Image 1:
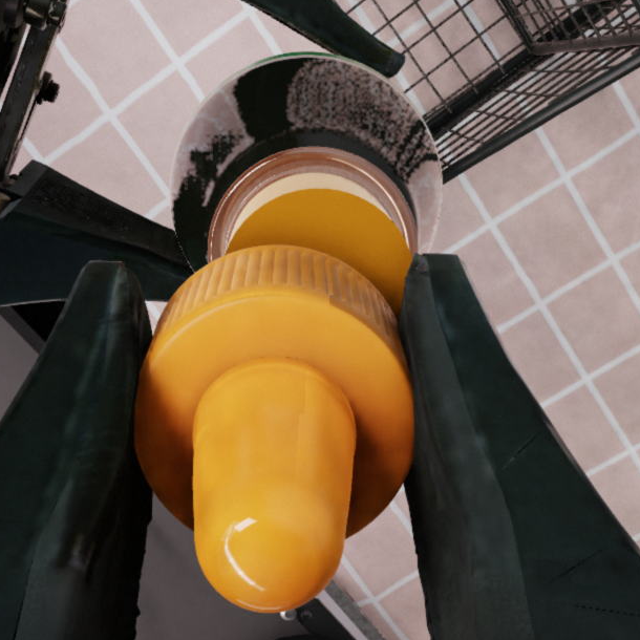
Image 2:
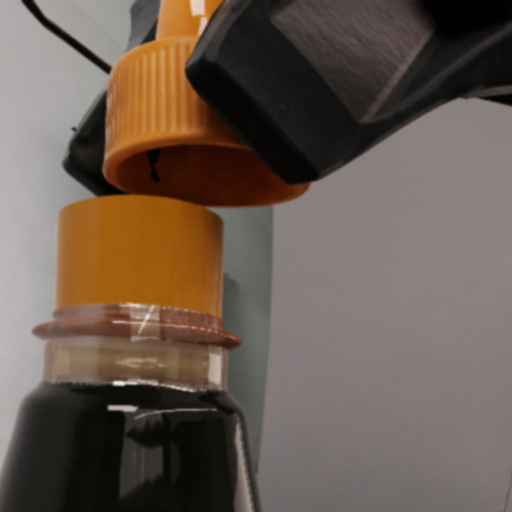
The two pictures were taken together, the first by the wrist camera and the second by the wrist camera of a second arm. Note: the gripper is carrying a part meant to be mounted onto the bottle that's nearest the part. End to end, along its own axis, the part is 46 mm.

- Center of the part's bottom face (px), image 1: (277, 370)
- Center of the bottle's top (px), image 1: (317, 286)
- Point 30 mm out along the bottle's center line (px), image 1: (327, 365)
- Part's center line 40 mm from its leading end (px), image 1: (267, 532)
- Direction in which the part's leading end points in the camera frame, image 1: [0.02, -0.29, 0.96]
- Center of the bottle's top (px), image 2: (140, 221)
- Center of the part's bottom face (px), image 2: (207, 179)
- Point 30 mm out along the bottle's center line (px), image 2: (143, 69)
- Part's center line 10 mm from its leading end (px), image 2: (206, 127)
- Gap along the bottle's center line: 8.2 mm
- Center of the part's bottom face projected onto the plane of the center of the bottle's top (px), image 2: (206, 225)
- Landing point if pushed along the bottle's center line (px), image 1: (278, 348)
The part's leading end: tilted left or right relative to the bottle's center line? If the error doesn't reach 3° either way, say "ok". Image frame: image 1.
ok
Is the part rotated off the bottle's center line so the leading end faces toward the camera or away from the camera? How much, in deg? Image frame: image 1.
Away, 1°
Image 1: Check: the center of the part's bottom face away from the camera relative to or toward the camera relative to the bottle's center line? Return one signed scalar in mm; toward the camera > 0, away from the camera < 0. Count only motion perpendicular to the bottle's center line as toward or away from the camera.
-8.4
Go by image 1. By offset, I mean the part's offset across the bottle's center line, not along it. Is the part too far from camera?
Yes
